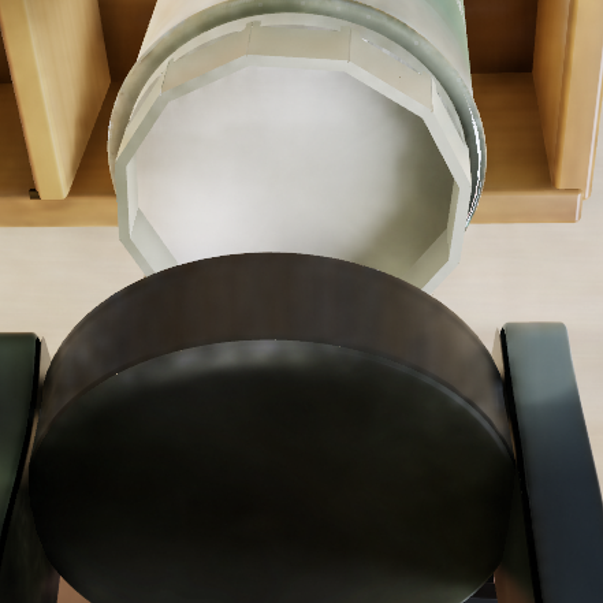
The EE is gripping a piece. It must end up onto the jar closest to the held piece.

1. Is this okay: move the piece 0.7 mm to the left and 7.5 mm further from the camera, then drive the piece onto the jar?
No. That move goes the wrong way. Swing the piece's tail end 4 degrees to the left, pivoting on its leading end. Move the piece 0.7 mm to the left and 7.5 mm nearer to the camera. Then slide it straight on.
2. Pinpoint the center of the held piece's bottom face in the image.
[272, 431]
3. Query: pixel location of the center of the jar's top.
[289, 214]
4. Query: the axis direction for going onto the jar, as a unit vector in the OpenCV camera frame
[0.09, -0.63, 0.77]
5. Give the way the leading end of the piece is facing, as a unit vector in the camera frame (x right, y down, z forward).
[0.03, -0.66, 0.75]
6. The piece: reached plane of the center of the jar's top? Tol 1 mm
no
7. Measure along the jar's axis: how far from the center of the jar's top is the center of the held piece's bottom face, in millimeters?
29.9 mm
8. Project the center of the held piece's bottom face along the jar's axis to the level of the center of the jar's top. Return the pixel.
[289, 262]
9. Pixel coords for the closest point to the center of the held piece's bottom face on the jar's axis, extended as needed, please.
[271, 381]
